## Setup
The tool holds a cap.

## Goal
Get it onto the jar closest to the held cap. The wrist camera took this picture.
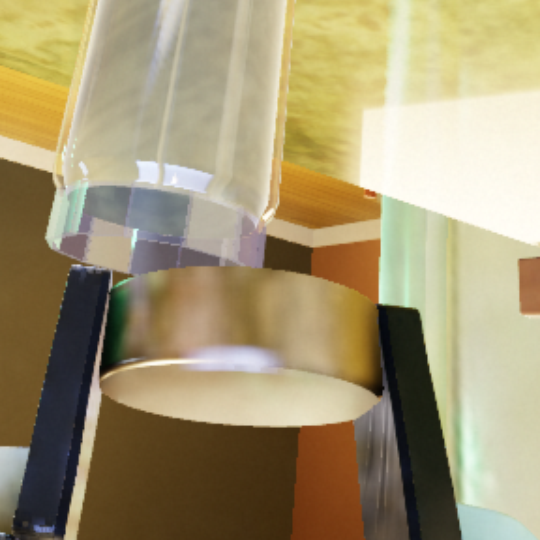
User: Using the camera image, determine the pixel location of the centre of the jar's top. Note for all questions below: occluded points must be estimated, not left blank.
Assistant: (152, 262)

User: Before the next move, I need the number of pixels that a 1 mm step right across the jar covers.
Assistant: 5.6

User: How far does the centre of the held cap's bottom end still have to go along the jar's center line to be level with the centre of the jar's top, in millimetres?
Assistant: 7.1 mm

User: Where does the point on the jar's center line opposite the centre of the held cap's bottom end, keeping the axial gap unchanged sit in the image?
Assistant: (146, 304)

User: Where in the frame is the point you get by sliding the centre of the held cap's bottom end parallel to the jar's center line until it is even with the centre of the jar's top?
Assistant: (243, 269)

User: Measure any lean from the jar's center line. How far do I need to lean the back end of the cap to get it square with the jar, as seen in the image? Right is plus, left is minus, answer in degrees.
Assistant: -5°

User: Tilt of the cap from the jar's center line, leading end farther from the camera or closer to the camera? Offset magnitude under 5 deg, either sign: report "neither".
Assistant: farther

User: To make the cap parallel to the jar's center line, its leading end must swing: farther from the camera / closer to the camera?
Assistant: closer

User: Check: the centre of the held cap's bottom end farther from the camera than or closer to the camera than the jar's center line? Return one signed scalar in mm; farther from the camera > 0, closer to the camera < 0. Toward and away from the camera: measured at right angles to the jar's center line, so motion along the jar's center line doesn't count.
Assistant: -7.6

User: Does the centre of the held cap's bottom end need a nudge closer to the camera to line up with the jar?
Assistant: no

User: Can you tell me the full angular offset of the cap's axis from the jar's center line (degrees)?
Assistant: 12
